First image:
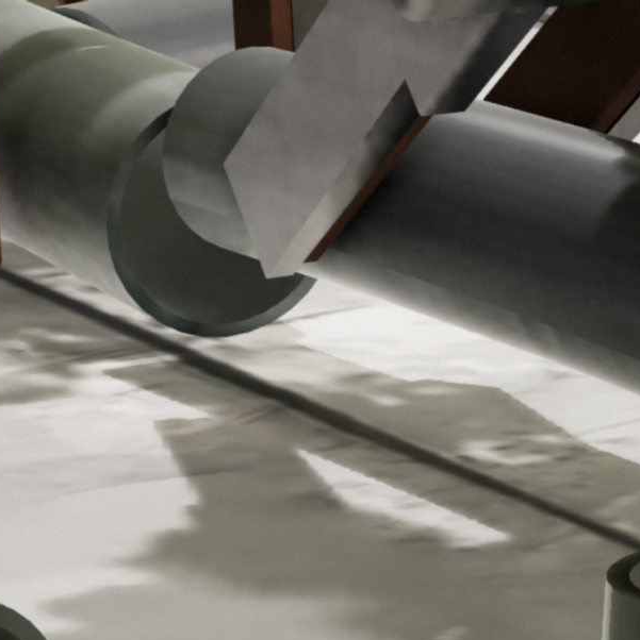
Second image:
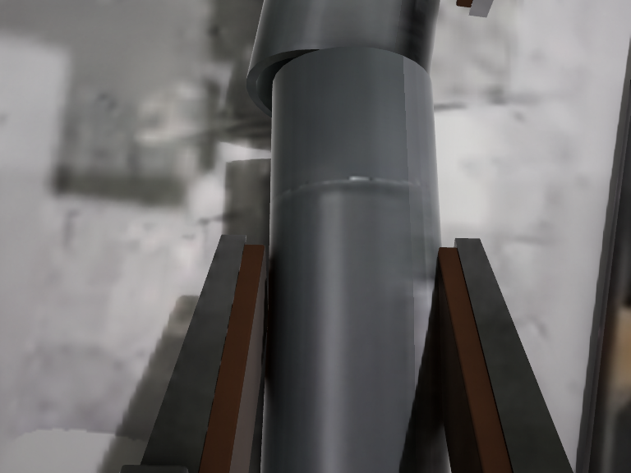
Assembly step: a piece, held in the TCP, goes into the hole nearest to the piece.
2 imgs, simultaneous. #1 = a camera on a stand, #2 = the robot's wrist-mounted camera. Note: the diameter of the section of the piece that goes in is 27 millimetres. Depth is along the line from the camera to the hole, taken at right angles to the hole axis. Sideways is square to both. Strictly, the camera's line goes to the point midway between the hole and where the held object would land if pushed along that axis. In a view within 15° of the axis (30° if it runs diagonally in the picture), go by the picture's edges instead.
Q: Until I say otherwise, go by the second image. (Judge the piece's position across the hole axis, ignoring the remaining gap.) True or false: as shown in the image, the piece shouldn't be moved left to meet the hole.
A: False
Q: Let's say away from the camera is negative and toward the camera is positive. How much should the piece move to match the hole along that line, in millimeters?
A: -9.1 mm
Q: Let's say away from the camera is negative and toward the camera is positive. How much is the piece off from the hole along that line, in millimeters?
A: +9.1 mm
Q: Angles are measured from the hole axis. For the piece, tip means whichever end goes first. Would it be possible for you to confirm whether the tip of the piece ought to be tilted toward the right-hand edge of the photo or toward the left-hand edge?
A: It ought to be tilted toward the right-hand edge.
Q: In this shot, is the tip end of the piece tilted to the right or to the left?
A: It's tilted to the left.
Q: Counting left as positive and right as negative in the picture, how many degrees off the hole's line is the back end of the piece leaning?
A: -7.8°
